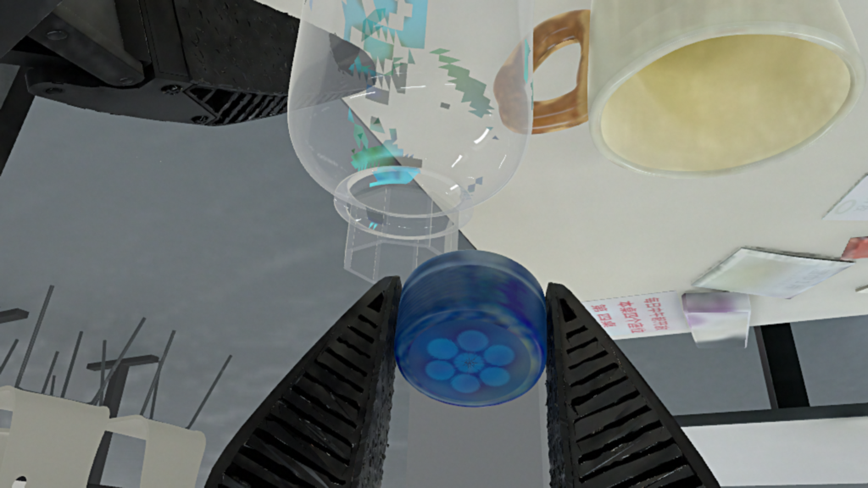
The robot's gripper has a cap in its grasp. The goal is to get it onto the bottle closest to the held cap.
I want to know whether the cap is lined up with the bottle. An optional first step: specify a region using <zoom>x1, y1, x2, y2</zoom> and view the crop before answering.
<zoom>270, 30, 700, 460</zoom>
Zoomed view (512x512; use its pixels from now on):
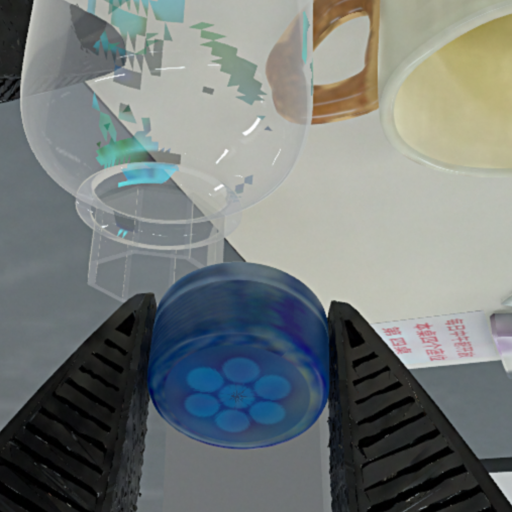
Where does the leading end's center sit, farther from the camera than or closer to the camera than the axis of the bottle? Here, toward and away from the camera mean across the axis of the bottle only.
farther
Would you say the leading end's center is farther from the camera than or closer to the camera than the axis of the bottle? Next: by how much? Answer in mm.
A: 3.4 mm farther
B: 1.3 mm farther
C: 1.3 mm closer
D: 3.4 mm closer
B
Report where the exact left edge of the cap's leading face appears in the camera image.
[155, 319]
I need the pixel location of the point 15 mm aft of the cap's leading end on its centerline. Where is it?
[237, 389]
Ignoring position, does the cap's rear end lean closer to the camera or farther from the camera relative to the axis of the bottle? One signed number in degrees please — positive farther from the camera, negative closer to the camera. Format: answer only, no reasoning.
-25.0
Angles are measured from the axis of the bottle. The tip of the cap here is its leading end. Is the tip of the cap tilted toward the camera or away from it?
away
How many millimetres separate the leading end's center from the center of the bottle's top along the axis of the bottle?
7.6 mm
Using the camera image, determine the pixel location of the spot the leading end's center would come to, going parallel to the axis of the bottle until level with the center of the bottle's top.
[241, 288]
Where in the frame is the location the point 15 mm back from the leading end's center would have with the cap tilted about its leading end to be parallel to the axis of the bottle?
[238, 408]
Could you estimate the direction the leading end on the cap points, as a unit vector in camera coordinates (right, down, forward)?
[0.09, -0.62, 0.78]
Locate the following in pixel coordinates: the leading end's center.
[240, 326]
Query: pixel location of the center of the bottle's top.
[153, 281]
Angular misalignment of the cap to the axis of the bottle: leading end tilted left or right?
right
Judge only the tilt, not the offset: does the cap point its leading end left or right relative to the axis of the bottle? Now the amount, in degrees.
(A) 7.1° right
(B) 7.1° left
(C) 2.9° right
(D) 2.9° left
C
